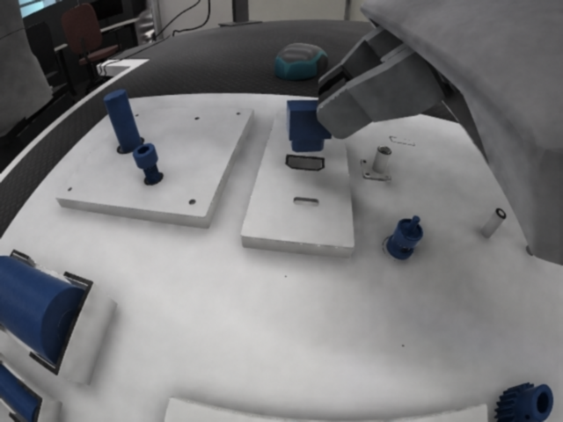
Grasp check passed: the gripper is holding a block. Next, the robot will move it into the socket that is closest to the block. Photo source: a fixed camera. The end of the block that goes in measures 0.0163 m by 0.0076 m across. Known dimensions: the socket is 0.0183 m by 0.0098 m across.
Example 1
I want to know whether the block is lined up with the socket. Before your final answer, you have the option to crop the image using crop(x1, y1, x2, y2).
crop(250, 80, 360, 190)
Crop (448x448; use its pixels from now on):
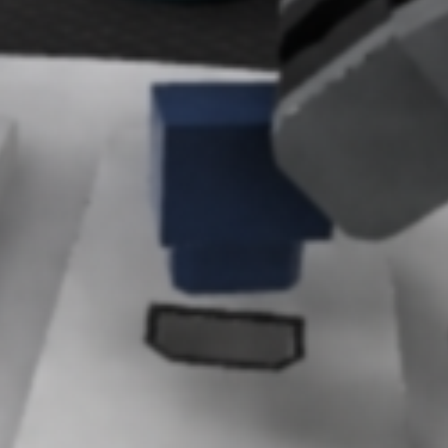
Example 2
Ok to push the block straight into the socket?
No. Turn the block 14° clockwise, as seen from its tail end. Then push it straight in.
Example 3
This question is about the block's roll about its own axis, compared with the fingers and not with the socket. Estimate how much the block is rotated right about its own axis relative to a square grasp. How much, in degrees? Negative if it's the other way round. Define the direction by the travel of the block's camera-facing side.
14
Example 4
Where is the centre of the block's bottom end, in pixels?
[233, 276]
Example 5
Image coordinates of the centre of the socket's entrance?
[225, 337]
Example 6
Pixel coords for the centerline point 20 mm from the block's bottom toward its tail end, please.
[244, 137]
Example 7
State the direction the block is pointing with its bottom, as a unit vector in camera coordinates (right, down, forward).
[0.00, 0.66, 0.75]
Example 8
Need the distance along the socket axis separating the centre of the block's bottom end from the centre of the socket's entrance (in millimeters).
9.7 mm
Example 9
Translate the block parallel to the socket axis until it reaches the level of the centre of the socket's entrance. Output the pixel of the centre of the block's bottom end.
[228, 336]
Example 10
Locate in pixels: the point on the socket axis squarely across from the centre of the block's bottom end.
[231, 277]
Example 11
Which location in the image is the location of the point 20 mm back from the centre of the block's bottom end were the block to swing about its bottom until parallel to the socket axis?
[246, 136]
